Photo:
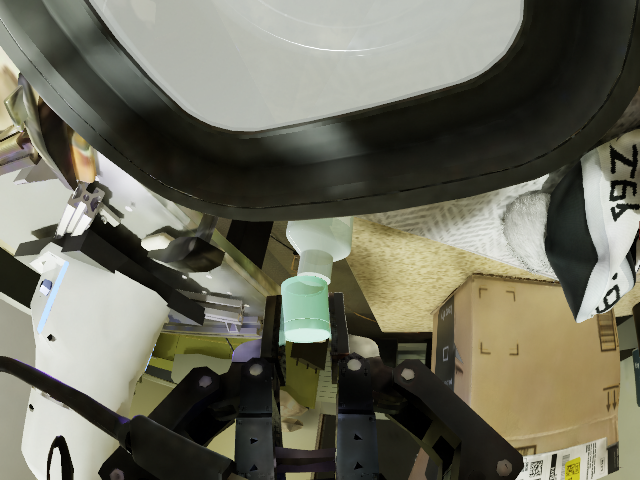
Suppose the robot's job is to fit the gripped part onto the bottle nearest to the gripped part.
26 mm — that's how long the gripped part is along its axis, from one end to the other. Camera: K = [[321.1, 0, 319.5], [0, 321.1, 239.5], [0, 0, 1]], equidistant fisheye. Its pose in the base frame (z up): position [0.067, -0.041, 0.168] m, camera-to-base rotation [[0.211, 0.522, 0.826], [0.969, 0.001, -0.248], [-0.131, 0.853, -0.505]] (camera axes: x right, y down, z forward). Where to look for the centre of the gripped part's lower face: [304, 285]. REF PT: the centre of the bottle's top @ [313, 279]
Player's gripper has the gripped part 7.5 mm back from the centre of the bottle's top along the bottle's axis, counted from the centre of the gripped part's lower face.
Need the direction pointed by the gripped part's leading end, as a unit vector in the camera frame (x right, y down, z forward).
[-0.05, -0.83, 0.55]
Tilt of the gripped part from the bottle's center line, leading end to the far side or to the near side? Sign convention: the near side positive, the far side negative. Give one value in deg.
-4
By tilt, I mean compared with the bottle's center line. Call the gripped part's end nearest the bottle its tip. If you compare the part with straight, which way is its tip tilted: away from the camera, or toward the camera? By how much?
Away from the camera, 4 degrees
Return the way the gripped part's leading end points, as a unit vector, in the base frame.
[0.01, -0.19, -0.98]
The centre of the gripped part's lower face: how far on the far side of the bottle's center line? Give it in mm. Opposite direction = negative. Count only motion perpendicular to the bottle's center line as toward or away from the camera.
-8.4
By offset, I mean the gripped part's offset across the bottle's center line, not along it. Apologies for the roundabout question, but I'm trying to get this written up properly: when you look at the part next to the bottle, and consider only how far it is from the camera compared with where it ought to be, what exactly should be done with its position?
Move it farther from the camera
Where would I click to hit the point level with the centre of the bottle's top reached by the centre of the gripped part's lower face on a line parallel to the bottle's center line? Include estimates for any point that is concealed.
[306, 271]
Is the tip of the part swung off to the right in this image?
No.
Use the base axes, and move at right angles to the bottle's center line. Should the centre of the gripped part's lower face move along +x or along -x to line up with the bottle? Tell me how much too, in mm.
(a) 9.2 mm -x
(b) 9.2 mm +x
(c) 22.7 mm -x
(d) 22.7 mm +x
b
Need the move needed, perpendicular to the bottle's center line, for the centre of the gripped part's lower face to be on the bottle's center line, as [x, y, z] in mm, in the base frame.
[9.2, 1.3, 0.0]
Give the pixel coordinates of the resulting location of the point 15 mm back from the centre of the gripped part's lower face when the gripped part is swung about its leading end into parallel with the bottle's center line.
[299, 315]
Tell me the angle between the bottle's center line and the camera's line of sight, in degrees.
67°
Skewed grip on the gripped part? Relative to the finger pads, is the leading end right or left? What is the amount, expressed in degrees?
0°
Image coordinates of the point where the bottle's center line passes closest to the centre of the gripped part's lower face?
[311, 293]
